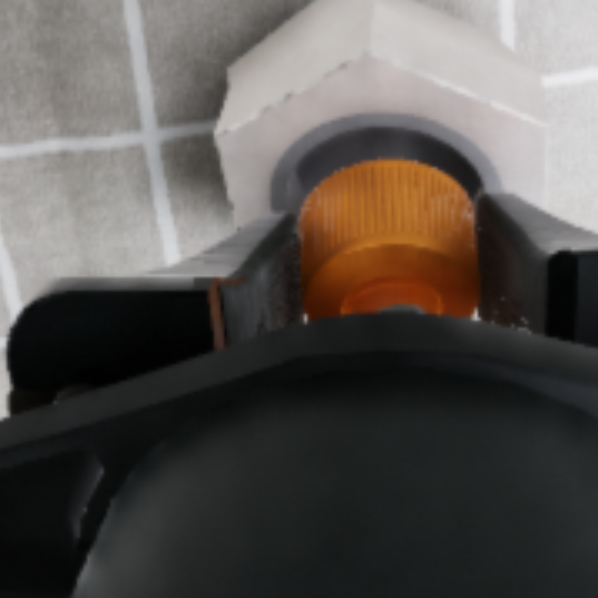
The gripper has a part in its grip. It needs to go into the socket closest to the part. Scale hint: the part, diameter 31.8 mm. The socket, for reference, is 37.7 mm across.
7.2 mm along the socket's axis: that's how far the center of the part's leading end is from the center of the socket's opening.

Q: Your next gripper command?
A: Swing the part's tail end 6 deg left, pivoting on its leading end. Then push it straight in.
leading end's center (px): [386, 225]
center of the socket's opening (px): [386, 205]
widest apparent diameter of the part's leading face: 176 px
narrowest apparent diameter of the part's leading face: 128 px
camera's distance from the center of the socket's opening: 17.5 cm
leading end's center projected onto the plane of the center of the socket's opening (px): [388, 198]
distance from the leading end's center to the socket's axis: 1.8 mm
